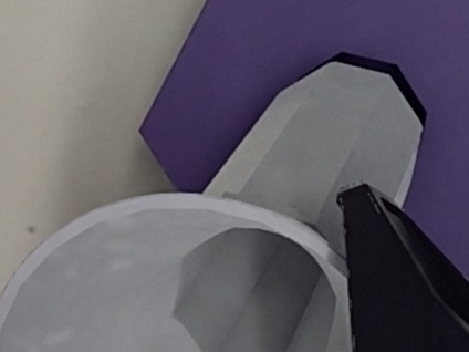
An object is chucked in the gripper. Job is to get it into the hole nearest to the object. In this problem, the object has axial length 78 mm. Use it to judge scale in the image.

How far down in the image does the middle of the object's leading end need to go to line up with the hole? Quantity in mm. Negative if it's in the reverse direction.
2
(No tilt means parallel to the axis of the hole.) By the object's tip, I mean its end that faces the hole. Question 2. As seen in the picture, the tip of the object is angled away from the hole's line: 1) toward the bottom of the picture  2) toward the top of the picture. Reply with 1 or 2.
2
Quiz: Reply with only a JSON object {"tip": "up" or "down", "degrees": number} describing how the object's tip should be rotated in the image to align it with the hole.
{"tip": "down", "degrees": 11}
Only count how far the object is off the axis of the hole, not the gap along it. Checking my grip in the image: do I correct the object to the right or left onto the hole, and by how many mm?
Left, 1 mm
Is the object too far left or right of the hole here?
right
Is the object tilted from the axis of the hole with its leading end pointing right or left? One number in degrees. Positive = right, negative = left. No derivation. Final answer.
5
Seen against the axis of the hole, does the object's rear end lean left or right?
left
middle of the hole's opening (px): (353, 124)
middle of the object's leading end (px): (350, 129)
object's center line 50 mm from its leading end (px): (270, 274)
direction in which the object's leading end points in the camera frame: [0.11, -0.24, 0.96]
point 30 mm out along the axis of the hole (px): (333, 154)
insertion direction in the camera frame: [0.02, -0.05, 1.00]
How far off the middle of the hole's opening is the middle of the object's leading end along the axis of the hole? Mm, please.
Hard to tell from nearly end-on: about 10 to 33 mm. A side view would help.
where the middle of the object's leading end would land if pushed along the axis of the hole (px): (360, 113)
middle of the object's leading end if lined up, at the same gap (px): (342, 141)
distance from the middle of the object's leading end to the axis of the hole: 2 mm
